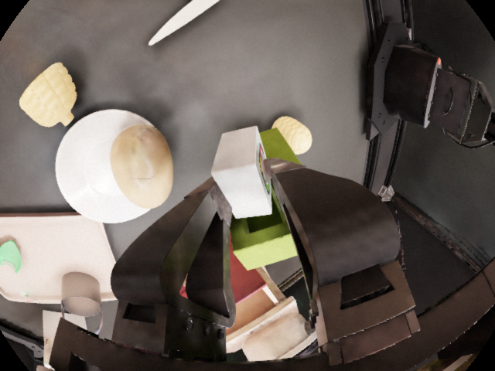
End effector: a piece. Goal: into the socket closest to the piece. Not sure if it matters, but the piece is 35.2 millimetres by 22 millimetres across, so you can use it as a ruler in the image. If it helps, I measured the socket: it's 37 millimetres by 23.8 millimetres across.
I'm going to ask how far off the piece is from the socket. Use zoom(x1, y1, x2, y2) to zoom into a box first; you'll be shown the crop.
zoom(220, 130, 360, 270)
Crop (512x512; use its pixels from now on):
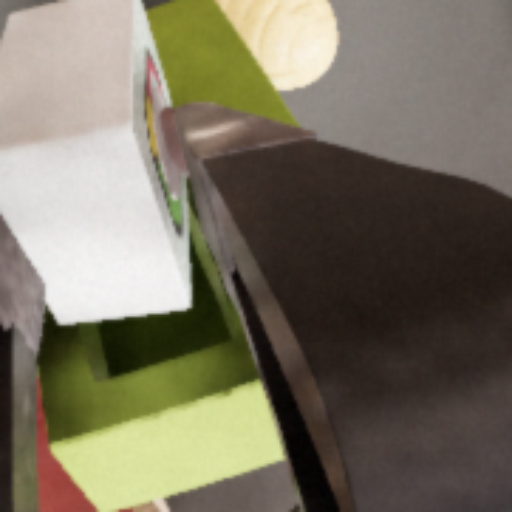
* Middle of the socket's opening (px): (140, 271)
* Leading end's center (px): (128, 235)
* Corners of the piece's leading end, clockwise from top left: (76, 173), (186, 154), (192, 312), (59, 329)
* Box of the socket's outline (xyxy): [56, 177, 242, 384]
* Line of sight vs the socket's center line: 41 degrees
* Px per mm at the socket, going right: 6.0
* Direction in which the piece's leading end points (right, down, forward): [0.28, 0.68, 0.68]
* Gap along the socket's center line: 3.5 mm
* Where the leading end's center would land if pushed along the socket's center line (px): (132, 248)
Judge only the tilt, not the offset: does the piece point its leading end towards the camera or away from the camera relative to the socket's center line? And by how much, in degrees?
1 degree towards
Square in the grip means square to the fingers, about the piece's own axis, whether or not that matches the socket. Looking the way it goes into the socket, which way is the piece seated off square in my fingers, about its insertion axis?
Clockwise
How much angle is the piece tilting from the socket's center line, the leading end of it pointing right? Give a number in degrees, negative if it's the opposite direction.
1
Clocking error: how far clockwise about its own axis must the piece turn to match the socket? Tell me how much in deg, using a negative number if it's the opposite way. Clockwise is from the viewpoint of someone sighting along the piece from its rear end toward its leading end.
-14
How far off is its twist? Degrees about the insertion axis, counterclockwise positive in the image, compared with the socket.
-14
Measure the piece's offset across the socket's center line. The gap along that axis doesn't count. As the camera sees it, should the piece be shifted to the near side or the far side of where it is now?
the near side
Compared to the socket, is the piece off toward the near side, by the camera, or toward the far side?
Toward the far side, 5.4 mm.
